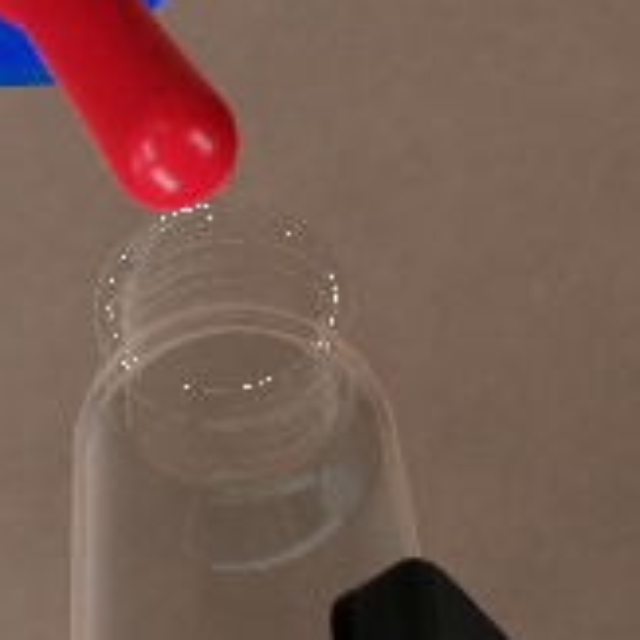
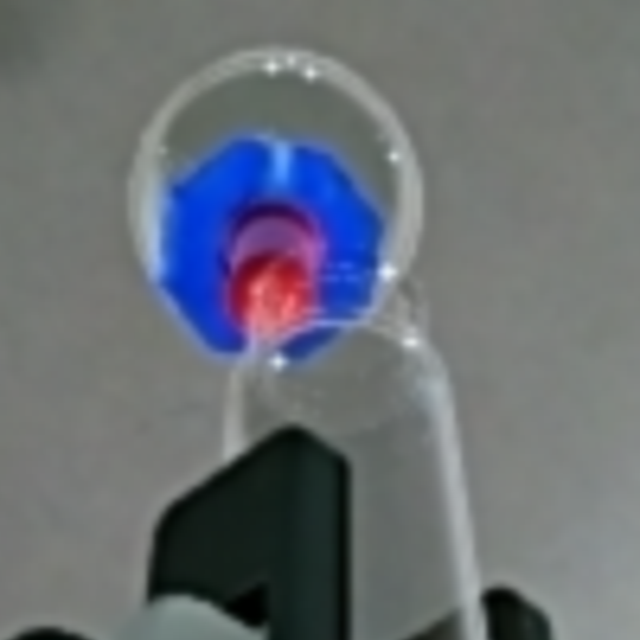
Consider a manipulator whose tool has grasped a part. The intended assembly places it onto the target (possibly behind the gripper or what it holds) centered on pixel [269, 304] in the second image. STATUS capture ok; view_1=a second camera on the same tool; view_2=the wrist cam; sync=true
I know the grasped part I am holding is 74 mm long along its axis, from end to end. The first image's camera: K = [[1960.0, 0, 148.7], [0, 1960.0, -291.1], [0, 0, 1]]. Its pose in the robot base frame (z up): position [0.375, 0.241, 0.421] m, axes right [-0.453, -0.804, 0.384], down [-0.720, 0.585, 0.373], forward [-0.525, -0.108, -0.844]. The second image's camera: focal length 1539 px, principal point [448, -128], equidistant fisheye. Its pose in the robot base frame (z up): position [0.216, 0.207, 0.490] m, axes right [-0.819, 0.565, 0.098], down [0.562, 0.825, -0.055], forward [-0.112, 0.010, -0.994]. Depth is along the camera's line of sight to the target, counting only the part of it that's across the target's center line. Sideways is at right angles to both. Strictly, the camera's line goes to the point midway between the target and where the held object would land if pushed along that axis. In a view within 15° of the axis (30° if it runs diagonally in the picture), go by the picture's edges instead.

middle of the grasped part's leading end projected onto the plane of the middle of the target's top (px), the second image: [334, 301]
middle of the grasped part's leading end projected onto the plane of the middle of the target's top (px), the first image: [189, 252]
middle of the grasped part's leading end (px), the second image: [336, 313]
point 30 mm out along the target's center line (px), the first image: [345, 389]
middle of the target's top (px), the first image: [194, 175]
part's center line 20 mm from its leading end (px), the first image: [235, 457]
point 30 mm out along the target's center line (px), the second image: [265, 361]

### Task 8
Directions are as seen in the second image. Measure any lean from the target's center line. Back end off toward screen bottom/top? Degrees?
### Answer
Toward screen bottom, 21°
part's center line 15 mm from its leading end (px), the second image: [339, 382]

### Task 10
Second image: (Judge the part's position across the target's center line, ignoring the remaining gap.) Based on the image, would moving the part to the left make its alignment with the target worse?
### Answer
No
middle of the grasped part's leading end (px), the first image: [221, 300]
